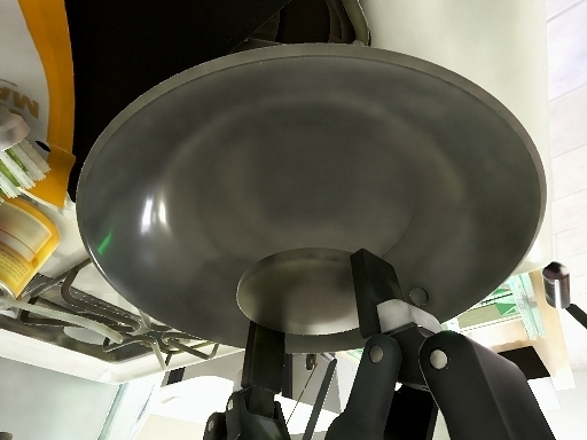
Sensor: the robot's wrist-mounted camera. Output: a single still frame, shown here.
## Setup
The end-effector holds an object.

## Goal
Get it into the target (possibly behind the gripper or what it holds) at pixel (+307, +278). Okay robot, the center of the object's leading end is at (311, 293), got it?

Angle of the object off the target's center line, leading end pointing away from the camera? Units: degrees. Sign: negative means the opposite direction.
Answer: 0

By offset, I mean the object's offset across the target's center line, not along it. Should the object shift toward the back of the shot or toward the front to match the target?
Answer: Toward the front

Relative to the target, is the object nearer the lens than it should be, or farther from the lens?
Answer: Farther

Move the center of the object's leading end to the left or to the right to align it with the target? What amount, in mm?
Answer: 2.1 mm left

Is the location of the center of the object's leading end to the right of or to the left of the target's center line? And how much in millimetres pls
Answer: 2.1 mm right
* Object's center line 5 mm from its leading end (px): (312, 301)
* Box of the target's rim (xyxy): [86, 57, 537, 352]
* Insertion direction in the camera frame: [0.01, -0.70, 0.71]
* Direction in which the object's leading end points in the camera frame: [0.01, -0.70, 0.71]
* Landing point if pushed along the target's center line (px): (311, 288)
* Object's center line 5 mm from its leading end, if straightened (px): (312, 301)
